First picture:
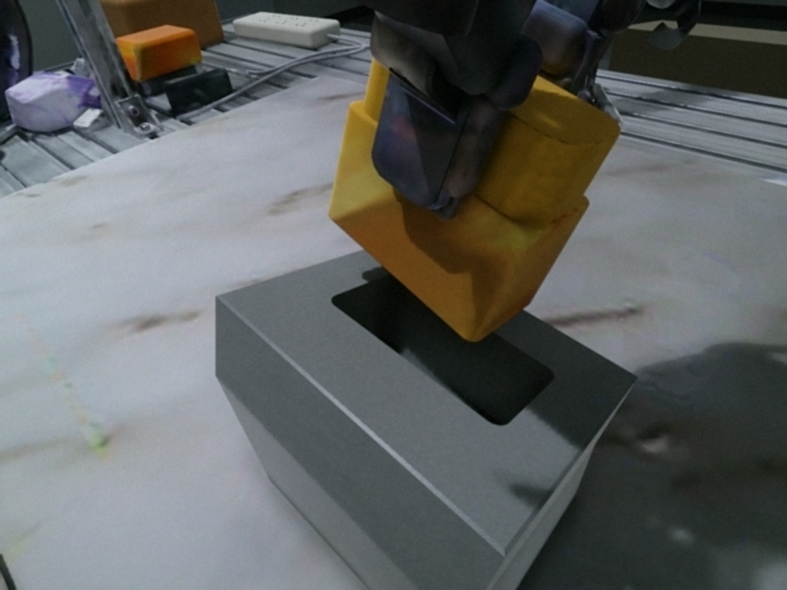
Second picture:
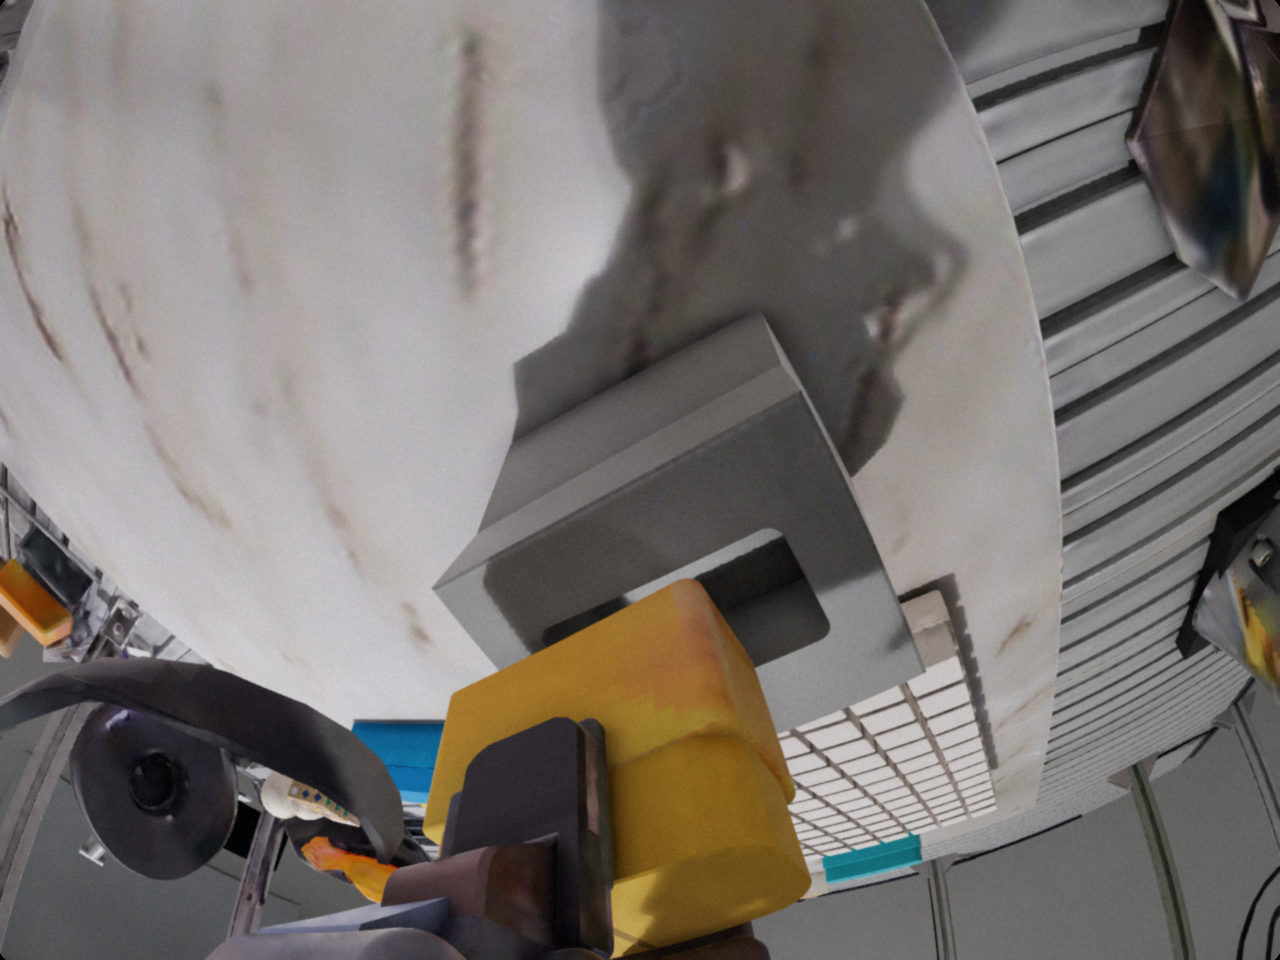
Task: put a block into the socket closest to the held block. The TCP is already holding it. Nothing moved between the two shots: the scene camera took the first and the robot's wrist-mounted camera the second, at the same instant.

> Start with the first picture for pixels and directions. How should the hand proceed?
Swing the block's rear end 4.7° to the left and 10.9° further from the camera, pivoting on its leading end. Move the block 10.6 mm to the right and 14.0 mm nearer to the camera. Then guide it straight in.
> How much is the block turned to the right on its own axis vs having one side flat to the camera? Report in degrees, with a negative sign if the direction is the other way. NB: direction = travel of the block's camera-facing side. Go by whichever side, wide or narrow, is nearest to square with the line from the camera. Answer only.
-30.2
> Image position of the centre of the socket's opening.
x=439, y=335
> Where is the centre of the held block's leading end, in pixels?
x=426, y=256
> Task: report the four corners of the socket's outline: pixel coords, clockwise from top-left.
x=325, y=299, x=397, y=271, x=559, y=374, x=500, y=430
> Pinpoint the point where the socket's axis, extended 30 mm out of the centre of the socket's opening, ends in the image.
x=466, y=250
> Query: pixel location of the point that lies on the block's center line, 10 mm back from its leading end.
x=436, y=231
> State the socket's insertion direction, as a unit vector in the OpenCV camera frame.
[-0.20, 0.82, 0.53]
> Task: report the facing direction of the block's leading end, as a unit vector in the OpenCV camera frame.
[-0.23, 0.69, 0.69]
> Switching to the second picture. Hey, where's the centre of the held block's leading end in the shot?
x=598, y=688
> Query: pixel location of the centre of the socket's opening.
x=682, y=637
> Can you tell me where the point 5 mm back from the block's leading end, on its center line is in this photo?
x=599, y=704
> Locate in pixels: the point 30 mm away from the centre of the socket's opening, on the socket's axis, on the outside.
x=673, y=726
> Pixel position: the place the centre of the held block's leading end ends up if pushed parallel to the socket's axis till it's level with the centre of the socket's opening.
x=612, y=640
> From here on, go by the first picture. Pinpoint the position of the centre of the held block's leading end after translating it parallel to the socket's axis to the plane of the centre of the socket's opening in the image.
x=414, y=302
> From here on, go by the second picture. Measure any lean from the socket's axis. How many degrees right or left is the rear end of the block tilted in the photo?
11.8° right.
